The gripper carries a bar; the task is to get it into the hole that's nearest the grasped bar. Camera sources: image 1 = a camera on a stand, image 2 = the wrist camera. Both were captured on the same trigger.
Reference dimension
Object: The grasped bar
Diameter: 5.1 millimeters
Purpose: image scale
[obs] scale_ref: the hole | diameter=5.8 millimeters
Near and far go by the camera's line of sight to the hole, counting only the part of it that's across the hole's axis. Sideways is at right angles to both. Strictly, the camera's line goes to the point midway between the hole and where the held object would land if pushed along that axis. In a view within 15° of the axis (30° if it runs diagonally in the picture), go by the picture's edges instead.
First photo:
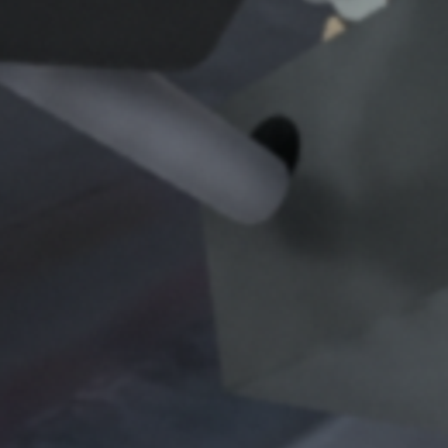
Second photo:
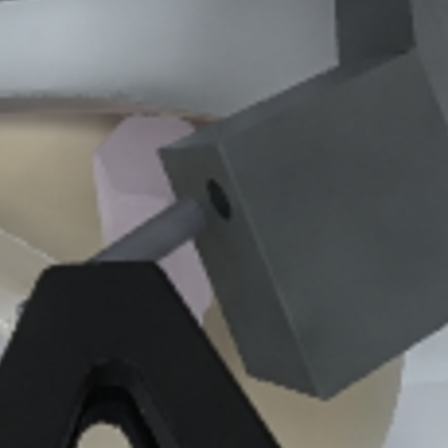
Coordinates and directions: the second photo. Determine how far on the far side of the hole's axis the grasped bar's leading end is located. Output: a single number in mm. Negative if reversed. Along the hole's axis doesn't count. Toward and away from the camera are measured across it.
4.3
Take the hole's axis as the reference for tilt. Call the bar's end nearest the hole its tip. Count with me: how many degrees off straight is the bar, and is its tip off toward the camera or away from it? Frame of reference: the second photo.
7 degrees, away from the camera.
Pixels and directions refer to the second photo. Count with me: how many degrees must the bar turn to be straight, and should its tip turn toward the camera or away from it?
7 degrees, toward the camera.
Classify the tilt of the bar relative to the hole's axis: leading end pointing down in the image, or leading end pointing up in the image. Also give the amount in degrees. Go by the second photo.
Up, 6 degrees
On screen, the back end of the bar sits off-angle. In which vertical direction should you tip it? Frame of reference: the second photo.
Up
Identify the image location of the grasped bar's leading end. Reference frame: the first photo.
(261, 191)
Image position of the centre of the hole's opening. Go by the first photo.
(270, 154)
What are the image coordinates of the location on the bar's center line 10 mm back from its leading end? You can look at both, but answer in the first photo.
(131, 109)
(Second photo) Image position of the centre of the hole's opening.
(219, 200)
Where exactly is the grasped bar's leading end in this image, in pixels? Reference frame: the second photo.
(195, 212)
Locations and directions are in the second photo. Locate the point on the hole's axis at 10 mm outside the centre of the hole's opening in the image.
(152, 233)
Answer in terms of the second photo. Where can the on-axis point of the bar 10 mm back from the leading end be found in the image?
(136, 252)
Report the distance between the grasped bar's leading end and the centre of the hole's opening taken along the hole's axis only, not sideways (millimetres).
2.1 mm
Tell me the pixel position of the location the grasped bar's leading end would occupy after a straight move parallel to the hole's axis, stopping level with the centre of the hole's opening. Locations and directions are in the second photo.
(209, 205)
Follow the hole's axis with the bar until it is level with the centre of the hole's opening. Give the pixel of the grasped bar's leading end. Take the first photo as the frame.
(286, 202)
